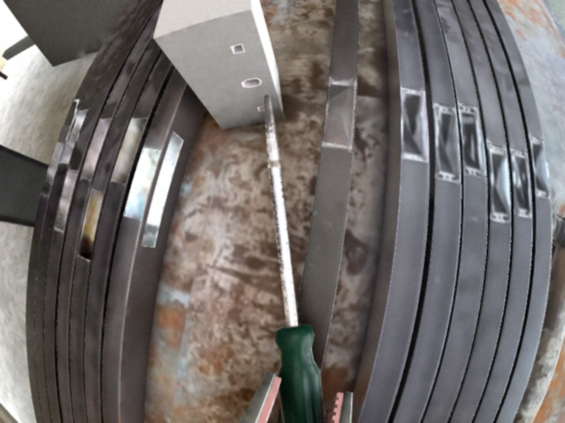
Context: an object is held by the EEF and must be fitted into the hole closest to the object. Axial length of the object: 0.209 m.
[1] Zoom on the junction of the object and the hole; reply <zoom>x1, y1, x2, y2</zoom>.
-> <zoom>200, 40, 300, 140</zoom>
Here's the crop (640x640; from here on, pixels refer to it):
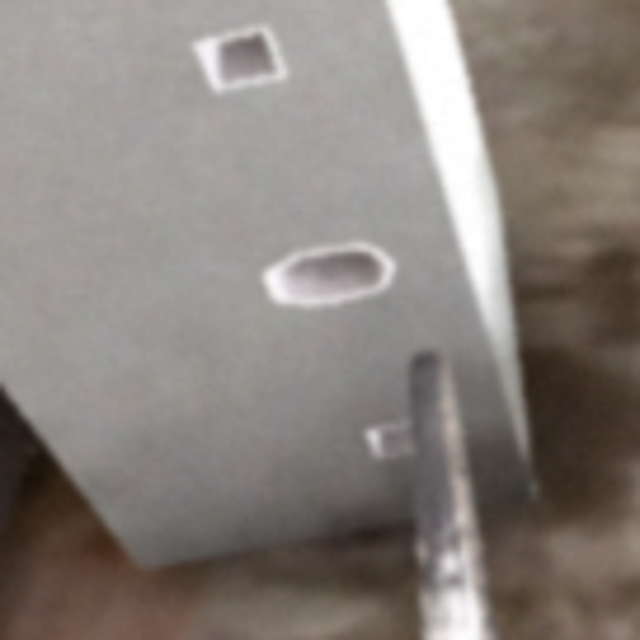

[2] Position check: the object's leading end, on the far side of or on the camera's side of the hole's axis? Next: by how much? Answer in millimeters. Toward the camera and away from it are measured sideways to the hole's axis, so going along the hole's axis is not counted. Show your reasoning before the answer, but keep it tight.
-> Leading end at (428, 353), hole at (330, 275)
Gap along the axis ≈ 12.5 mm
Pushed straight in, it lands at (418, 250)
Its miss has a component of 18.1 px towards the camera
Scale that way ≈ 6.34 px/mm
Offset = 18.1 / 6.34 = 2.9 mm
So: Camera's side, 2.9 mm

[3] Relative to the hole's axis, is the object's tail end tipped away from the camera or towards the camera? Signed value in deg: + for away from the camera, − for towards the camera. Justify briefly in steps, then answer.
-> Leading end at (428, 353)
20 mm back along its center line: (448, 534)
If it were straight, that would be at (445, 537)
The difference has a component of 3.4 px towards the camera
At about 5.66 px/mm, that's 3.4 / 5.66 = 0.6 mm
Its tail end leans asin(0.6 / 20) = 2° that way, so its leading end points away from the camera
So: -2
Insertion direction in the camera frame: [-0.10, -0.98, 0.19]
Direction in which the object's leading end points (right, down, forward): [-0.11, -0.97, 0.22]
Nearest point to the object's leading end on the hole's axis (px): (336, 378)
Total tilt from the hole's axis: 2 degrees
